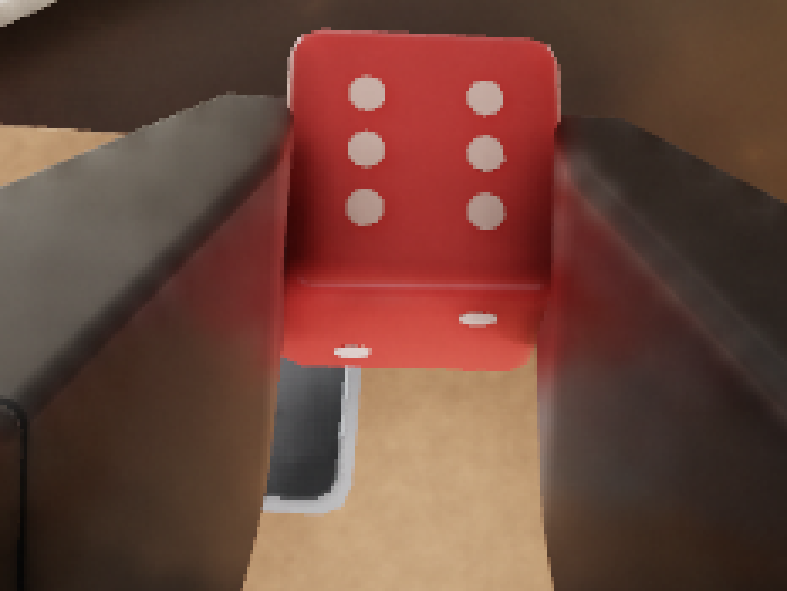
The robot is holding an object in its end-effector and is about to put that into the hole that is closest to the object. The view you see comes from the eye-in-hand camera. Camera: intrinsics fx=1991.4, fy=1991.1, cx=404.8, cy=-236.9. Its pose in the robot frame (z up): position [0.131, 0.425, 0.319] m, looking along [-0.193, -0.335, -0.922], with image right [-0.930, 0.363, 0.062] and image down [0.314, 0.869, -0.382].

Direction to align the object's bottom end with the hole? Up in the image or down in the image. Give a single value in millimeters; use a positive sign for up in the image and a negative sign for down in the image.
-3.6

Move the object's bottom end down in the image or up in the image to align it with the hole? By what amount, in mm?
down, 3.6 mm

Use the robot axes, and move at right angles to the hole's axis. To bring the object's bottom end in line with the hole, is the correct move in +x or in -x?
+x

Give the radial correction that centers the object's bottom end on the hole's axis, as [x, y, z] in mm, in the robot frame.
[11.1, -0.5, 0.0]

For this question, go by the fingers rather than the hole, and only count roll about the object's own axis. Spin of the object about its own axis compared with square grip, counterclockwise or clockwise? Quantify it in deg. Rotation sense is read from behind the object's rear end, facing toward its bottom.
counterclockwise, 2 degrees

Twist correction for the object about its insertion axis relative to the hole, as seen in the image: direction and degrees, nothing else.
clockwise 2°

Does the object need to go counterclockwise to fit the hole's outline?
No

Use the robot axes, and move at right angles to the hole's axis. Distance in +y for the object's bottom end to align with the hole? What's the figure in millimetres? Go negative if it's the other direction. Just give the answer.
-0.5

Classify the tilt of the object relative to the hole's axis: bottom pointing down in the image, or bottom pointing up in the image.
down

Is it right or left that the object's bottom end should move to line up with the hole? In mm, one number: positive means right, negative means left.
-10.5

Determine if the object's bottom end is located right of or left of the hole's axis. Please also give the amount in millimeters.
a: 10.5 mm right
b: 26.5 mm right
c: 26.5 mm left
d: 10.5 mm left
a

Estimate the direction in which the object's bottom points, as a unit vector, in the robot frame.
[0.08, 0.17, -0.98]
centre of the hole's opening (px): [223, 361]
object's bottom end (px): [405, 249]
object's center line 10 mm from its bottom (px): [419, 182]
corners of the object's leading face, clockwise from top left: [285, 125], [527, 135], [533, 379], [273, 371]
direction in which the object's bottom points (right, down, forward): [-0.07, 0.55, 0.83]
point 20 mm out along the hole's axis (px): [216, 324]

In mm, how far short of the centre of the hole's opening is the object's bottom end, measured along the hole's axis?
Unclear from nearly end-on: probably 17 to 32 mm. A side view would settle it.
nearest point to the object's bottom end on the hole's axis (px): [214, 313]
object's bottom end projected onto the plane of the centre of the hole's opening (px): [382, 306]
